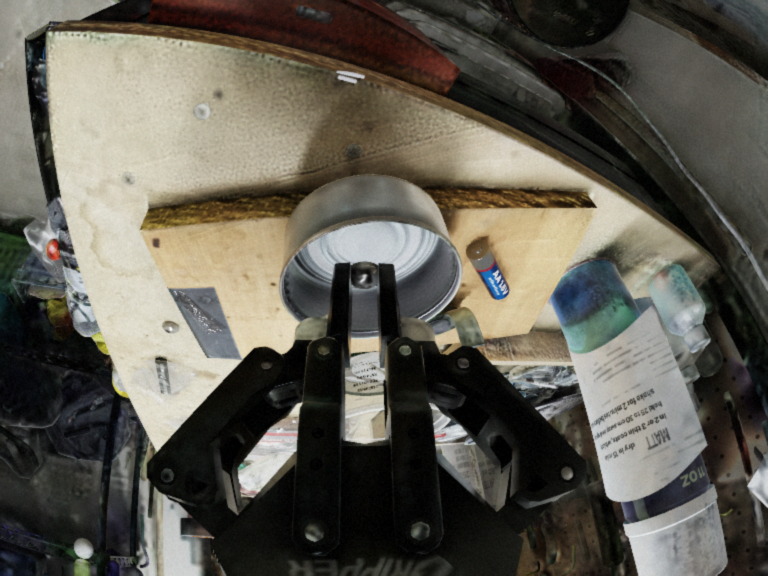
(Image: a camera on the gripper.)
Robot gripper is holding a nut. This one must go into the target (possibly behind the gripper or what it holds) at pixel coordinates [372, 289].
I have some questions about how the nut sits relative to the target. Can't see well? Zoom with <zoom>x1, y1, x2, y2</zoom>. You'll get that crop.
<zoom>80, 0, 520, 440</zoom>
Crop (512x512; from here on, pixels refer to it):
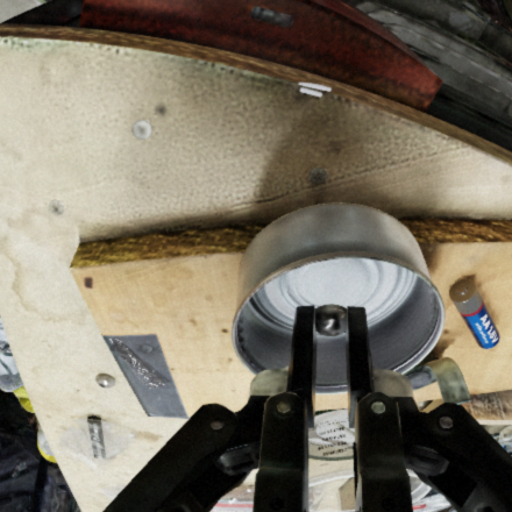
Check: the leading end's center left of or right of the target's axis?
left
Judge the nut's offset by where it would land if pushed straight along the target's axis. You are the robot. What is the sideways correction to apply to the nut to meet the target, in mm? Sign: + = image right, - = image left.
+2 mm
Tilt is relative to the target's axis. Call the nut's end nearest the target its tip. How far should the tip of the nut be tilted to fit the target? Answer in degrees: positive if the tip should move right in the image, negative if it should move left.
-6°
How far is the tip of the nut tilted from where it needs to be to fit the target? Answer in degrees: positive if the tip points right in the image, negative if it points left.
+6°
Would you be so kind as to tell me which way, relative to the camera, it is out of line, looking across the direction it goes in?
Toward the camera
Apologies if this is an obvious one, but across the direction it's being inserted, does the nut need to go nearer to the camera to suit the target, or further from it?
further
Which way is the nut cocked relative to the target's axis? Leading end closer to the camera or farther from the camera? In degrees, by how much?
2° farther
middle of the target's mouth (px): (340, 337)
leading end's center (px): (331, 317)
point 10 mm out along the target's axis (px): (343, 357)
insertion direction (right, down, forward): [-0.14, -0.78, 0.61]
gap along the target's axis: 5 mm
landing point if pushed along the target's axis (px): (329, 307)
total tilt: 7°
